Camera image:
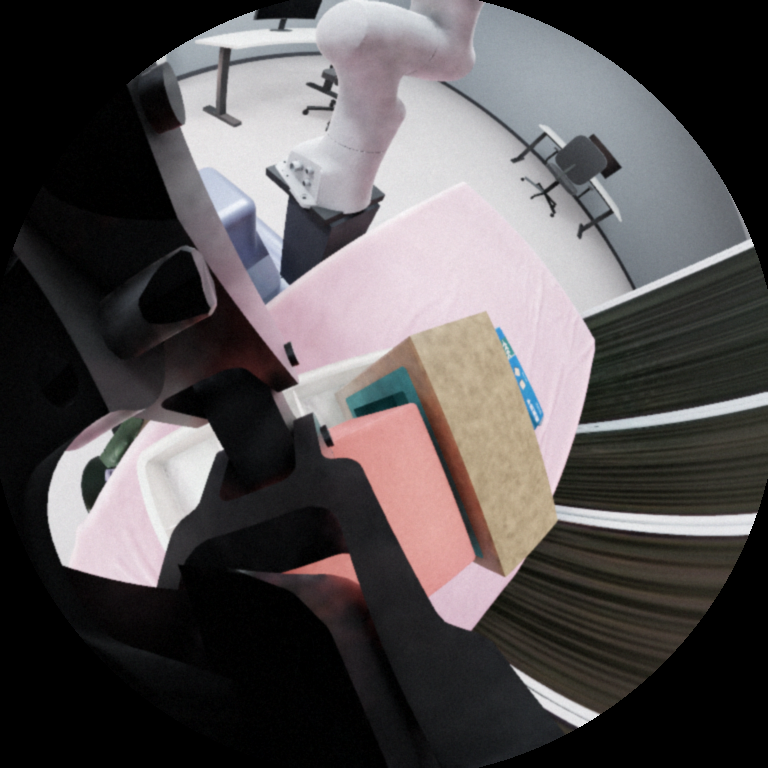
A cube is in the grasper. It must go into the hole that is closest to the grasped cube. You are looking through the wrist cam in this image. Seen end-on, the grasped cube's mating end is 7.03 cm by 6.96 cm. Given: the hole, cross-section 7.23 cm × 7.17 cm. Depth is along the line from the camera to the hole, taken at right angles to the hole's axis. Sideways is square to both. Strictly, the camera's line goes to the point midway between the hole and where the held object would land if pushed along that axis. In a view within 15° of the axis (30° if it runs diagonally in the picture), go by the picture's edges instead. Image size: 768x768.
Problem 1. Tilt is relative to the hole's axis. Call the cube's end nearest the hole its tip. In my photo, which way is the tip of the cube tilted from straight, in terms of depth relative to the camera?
Away from the camera

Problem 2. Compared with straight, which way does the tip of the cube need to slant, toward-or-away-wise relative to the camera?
Toward the camera

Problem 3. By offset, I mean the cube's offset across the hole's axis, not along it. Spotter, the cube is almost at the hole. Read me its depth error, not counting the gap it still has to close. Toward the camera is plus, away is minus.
+11 mm

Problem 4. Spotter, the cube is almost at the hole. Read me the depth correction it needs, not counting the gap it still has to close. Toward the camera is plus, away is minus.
-11 mm
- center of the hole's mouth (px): [400, 466]
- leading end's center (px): [404, 479]
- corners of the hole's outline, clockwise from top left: [353, 409], [403, 390], [467, 540], [398, 507]
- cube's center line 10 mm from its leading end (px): [387, 490]
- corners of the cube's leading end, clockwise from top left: [351, 418], [417, 400], [478, 557], [397, 521]
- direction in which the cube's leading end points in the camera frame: [0.82, -0.33, 0.47]
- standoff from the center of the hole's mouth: 6 mm
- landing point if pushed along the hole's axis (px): [414, 474]
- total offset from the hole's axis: 13 mm
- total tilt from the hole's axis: 4°
